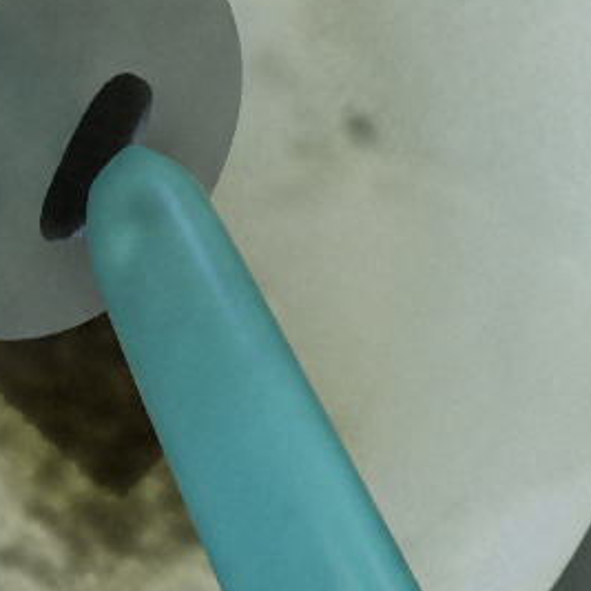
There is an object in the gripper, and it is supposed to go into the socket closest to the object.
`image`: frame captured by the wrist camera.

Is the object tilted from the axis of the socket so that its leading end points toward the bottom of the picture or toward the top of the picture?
Up

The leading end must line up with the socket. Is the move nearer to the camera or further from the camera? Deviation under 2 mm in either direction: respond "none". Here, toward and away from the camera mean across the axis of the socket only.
none

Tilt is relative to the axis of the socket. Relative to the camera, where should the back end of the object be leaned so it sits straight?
Away from the camera
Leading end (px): (116,166)
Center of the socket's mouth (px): (97,162)
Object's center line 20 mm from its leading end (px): (185,313)
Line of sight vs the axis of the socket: 51°
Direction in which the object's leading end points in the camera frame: [-0.43, -0.81, 0.40]
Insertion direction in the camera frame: [-0.76, -0.56, 0.32]
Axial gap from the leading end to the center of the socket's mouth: 2.4 mm
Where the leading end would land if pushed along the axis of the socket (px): (101,156)
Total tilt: 24°
